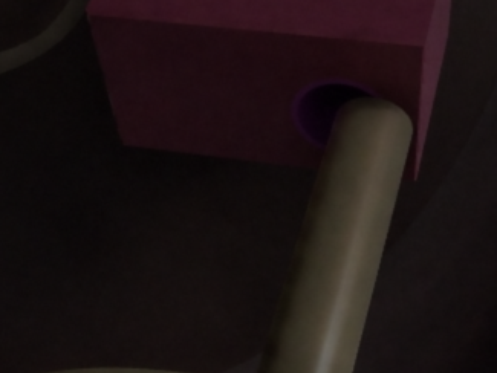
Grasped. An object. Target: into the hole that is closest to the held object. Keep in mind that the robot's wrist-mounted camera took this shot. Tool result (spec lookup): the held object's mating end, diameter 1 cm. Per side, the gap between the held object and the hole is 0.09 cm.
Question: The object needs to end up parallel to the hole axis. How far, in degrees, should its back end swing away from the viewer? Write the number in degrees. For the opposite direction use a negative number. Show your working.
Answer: If it were straight, the object would be seen about 46° from end-on
It's seen about 47° from end-on
Its back end leans 47 - 46 = 1° away from the viewer, so its leading end points toward the viewer
Answer: -1
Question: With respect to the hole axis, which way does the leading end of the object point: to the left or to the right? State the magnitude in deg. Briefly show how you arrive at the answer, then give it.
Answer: Leading end at x=373, y=126
30 mm back along its center line: x=320, y=317
If it were straight, that would be at x=324, y=317
The difference has a component of 4.1 px to the left
At about 8.91 px/mm, that's 4.1 / 8.91 = 0.5 mm
Its back end leans asin(0.5 / 30) = 1° that way, so its leading end points to the right
Answer: 1 deg right
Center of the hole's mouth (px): x=342, y=118
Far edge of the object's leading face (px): x=366, y=151
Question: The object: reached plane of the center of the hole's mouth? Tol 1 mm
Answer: Yes
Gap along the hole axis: 0.3 mm
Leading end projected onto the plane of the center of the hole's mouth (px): x=374, y=124
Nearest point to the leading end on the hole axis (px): x=341, y=120
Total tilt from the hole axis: 1 deg
